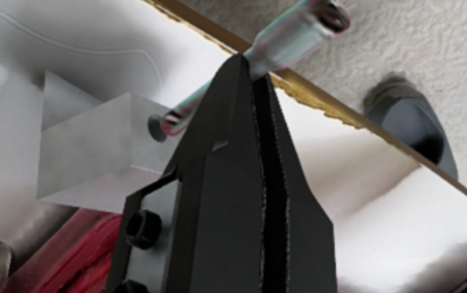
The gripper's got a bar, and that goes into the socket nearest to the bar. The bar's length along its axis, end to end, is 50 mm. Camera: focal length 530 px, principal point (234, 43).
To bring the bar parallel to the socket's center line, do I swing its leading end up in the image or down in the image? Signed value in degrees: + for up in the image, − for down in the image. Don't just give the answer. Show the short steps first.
Leading end at (167, 127)
50 mm back along its center line: (340, 4)
If it were straight, that would be at (366, 48)
The difference has a component of 51.0 px up in the image
At about 5.25 px/mm, that's 51.0 / 5.25 = 9.7 mm
Its rear end leans asin(9.7 / 50) = 11° that way, so its leading end points down in the image
So: 11
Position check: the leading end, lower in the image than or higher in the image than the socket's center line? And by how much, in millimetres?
0.7 mm lower
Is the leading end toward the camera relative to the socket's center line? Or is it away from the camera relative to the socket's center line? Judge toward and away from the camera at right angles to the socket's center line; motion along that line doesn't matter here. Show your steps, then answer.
Leading end at (167, 127), socket at (157, 127)
Gap along the axis ≈ 5.5 mm
Pushed straight in, it lands at (150, 134)
Its miss has a component of 9.3 px toward the camera
Scale that way ≈ 2.62 px/mm
Offset = 9.3 / 2.62 = 3.5 mm
So: Toward
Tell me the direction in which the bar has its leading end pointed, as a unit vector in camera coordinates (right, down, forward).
[-0.72, 0.54, 0.44]
